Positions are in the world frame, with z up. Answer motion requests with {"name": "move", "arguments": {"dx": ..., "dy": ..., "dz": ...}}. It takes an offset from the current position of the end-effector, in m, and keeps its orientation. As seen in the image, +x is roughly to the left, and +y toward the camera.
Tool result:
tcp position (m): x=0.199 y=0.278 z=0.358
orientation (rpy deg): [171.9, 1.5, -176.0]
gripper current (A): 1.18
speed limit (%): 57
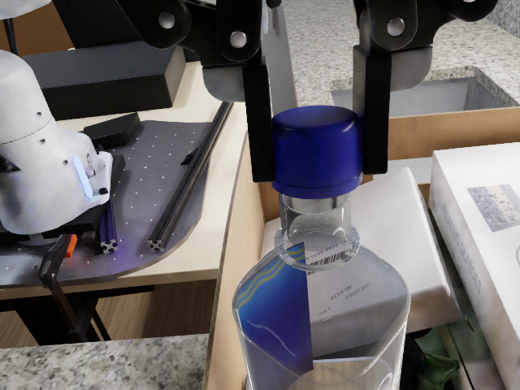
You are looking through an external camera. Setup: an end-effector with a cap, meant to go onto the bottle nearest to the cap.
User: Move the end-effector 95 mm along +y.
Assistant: {"name": "move", "arguments": {"dx": 0.000, "dy": 0.095, "dz": 0.000}}
